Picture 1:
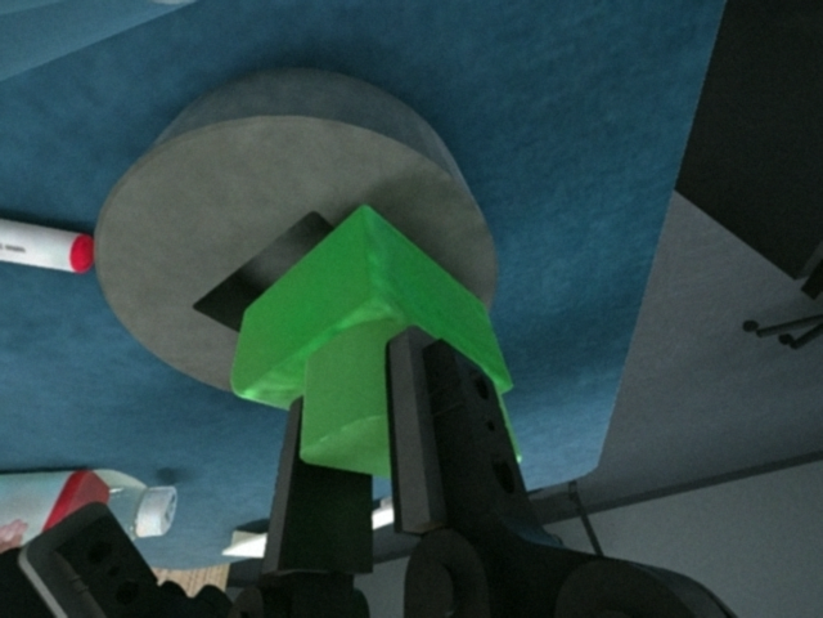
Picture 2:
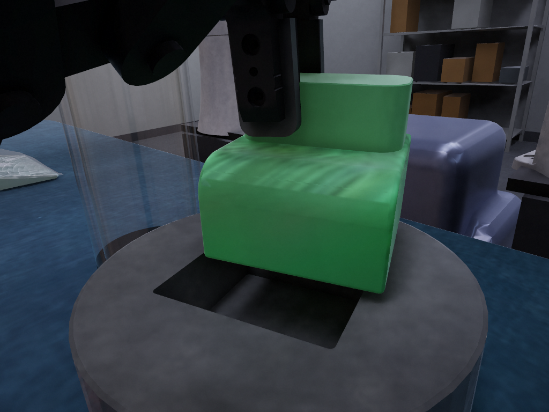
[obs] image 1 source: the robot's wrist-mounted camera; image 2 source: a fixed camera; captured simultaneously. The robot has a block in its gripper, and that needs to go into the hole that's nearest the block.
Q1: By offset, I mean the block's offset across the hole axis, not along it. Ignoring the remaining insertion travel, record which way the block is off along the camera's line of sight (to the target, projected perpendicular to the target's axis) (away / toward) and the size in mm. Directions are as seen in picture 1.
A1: Toward, 10 mm
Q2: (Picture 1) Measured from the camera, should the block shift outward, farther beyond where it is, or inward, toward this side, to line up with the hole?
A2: Outward
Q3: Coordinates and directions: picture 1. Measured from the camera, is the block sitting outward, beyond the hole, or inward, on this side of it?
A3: Inward
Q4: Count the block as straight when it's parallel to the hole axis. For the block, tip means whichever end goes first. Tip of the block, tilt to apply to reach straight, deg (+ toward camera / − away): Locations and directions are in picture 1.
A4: -3°
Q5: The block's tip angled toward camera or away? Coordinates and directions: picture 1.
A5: toward
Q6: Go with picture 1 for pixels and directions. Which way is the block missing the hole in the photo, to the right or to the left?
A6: It's missing it to the right.
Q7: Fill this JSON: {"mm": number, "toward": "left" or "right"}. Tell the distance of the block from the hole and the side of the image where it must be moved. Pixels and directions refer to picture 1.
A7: {"mm": 19, "toward": "left"}
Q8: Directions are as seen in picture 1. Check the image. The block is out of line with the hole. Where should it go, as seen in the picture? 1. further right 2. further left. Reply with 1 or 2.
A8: 2
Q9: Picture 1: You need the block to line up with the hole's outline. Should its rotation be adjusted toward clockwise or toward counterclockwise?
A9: It should be adjusted toward clockwise.
